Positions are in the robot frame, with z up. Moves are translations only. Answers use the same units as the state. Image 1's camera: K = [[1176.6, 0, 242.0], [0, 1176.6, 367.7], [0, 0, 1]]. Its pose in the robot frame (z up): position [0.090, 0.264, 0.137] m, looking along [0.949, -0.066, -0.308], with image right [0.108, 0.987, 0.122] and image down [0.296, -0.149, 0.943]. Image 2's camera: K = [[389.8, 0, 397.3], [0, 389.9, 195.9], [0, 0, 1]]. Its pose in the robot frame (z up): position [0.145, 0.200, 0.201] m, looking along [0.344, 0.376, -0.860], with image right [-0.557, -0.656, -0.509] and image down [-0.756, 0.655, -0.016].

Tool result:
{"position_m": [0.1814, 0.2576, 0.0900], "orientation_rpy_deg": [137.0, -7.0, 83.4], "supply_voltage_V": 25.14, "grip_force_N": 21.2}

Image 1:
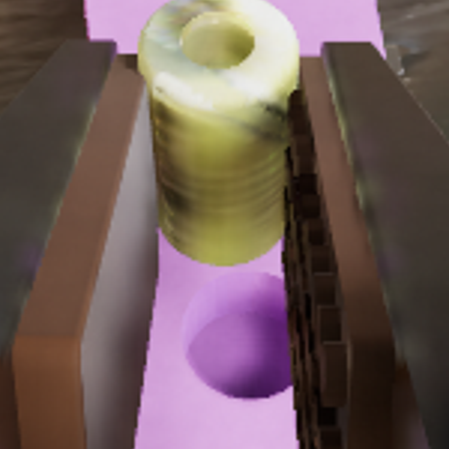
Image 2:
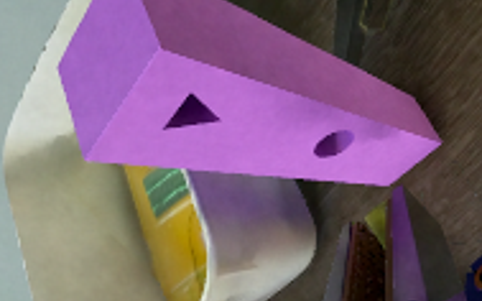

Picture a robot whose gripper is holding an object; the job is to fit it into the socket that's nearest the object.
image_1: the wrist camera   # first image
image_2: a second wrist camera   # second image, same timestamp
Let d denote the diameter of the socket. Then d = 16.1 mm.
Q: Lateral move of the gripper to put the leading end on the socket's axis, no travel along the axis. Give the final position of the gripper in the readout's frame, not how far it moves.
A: [0.1817, 0.2604, 0.0919]
